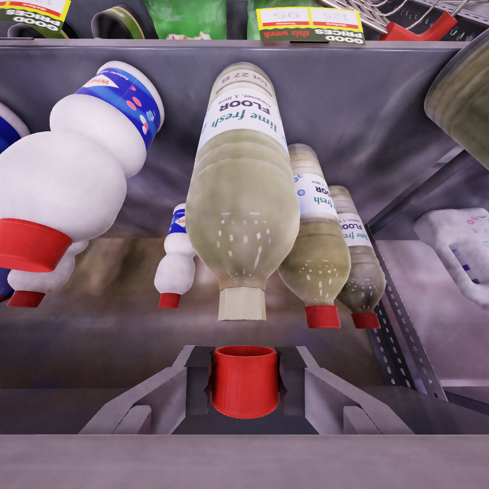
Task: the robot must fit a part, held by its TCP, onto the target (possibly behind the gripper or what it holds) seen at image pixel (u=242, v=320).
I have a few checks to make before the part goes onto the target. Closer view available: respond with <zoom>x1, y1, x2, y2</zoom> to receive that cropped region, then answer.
<zoom>160, 300, 300, 440</zoom>
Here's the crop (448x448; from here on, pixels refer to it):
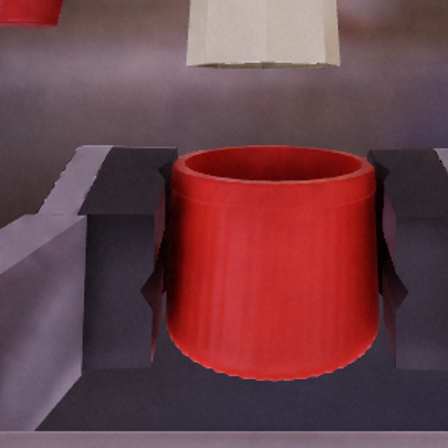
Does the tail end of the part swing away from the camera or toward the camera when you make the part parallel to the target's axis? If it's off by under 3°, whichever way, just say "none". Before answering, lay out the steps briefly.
If it were straight, the part would be seen about 95° from end-on
It's seen about 99° from end-on
Its tail end leans 99 - 95 = 4° away from the camera, so its leading end points toward the camera
So: Toward
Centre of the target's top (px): [262, 66]
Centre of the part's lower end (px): [273, 161]
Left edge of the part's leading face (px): [171, 160]
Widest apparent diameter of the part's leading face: 206 px
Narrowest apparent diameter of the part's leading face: 39 px
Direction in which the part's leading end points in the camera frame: [0.01, -0.91, 0.42]
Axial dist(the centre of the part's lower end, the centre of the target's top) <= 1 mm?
No
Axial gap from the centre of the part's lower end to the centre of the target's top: 13.1 mm
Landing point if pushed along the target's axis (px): [272, 66]
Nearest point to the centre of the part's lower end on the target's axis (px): [262, 160]
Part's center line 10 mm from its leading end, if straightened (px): [273, 244]
